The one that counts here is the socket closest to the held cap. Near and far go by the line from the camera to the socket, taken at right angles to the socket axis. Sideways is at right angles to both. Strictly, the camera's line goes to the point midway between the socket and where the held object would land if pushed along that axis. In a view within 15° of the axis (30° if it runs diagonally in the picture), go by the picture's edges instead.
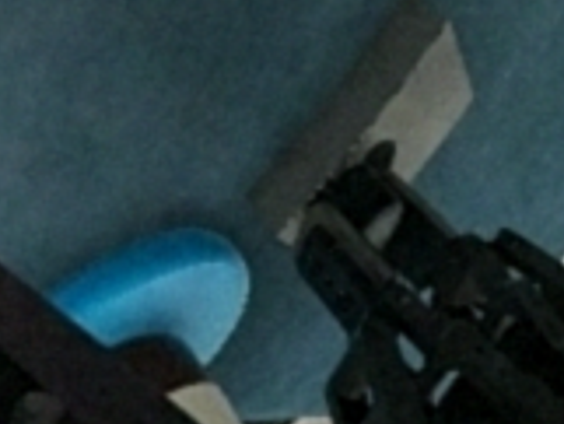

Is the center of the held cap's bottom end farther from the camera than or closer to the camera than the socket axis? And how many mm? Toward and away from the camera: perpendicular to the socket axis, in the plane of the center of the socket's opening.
Can't tell exactly from this view: probably between 19.0 mm closer and 5.0 mm closer. A closer look or another angle would help.

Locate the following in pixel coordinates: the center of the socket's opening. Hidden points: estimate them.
(364, 180)

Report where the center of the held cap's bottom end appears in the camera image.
(337, 200)

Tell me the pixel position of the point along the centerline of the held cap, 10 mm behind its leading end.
(356, 220)

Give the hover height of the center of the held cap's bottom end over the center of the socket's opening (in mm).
1.5

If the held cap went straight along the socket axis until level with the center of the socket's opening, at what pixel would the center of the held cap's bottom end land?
(335, 197)

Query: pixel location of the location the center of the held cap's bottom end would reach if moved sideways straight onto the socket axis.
(367, 183)
